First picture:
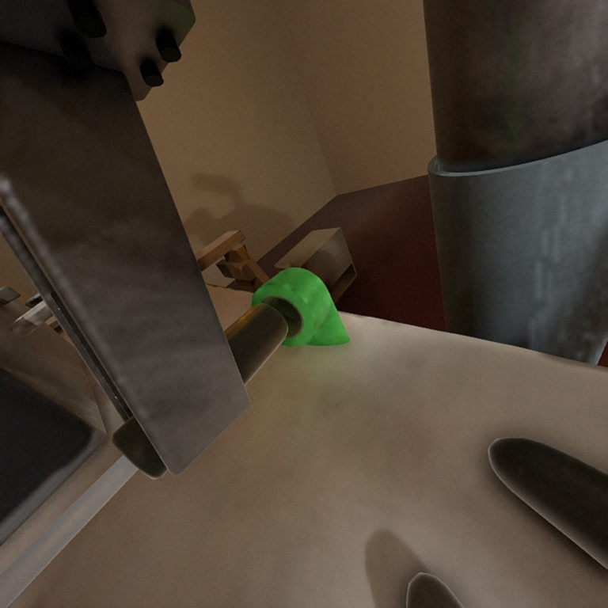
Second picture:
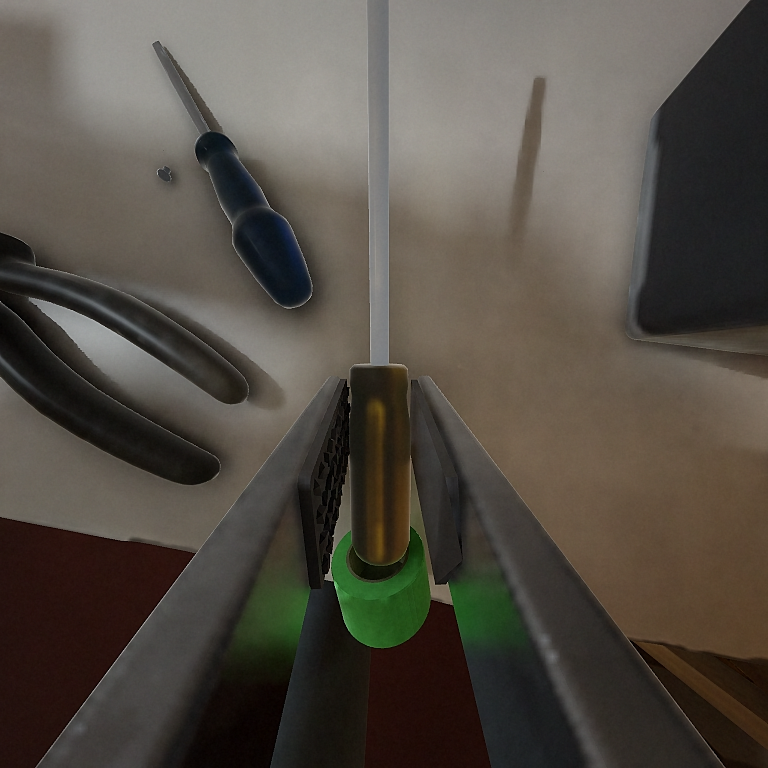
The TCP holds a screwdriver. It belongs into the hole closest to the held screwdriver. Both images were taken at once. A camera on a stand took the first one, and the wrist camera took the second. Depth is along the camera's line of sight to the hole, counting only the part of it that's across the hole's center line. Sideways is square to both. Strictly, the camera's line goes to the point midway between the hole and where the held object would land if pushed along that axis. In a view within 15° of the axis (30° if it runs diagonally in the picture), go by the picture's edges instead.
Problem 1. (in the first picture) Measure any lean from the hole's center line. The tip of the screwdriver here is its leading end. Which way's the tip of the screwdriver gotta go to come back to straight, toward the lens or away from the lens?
Away
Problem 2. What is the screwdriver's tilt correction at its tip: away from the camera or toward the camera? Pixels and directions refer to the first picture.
The tip needs 10° away from the camera.
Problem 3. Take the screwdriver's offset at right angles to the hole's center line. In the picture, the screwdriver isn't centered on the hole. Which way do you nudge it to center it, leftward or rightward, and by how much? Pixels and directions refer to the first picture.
Rightward, 2.6 mm
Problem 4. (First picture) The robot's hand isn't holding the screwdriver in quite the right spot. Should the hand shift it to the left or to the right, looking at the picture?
It should shift it to the right.
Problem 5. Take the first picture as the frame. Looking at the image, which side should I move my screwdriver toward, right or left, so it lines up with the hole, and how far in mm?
Right, 2.6 mm
